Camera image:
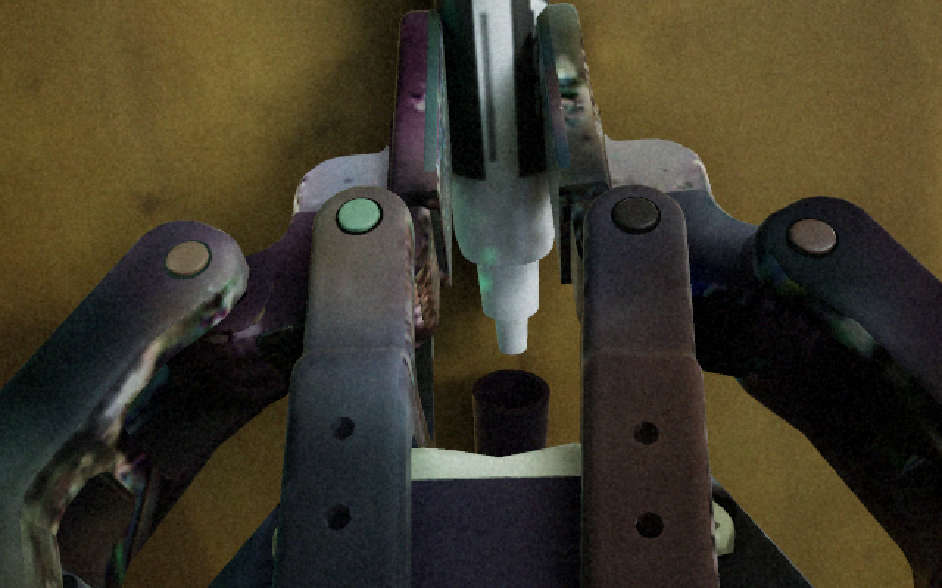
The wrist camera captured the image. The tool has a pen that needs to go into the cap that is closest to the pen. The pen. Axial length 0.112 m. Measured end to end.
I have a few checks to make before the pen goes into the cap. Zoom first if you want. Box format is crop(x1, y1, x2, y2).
crop(370, 230, 640, 500)
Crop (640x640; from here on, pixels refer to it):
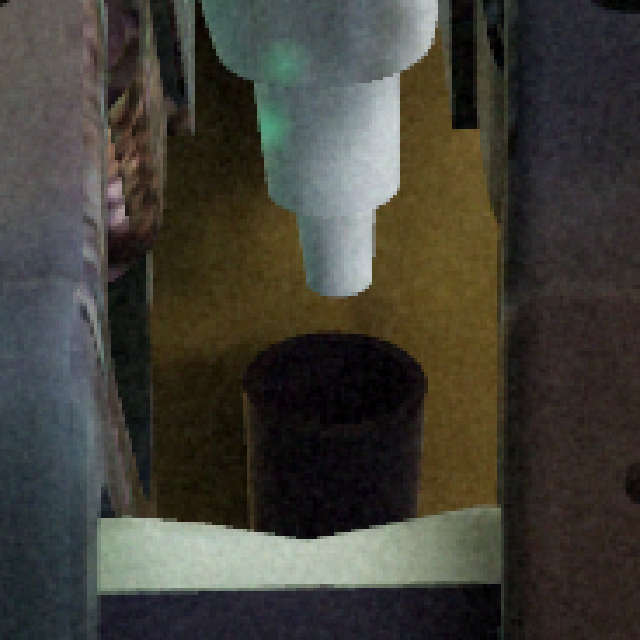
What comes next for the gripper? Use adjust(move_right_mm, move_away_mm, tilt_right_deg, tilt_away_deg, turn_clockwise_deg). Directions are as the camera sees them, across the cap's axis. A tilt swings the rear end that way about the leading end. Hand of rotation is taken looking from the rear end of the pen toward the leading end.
adjust(-0.2, 0.1, 4, 1, 0)
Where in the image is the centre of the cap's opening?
[335, 381]
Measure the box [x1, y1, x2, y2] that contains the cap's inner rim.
[261, 341, 409, 424]
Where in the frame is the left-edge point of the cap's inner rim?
[260, 380]
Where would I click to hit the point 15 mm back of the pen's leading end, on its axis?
[328, 105]
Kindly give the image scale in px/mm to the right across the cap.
12.8
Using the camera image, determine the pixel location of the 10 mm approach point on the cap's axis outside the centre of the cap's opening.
[336, 272]
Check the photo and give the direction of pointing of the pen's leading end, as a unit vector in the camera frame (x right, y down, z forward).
[0.07, 0.88, 0.48]
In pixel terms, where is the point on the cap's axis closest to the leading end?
[336, 278]
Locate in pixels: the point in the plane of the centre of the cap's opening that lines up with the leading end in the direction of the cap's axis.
[337, 382]
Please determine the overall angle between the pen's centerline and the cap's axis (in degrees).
4
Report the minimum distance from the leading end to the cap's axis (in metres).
0.000
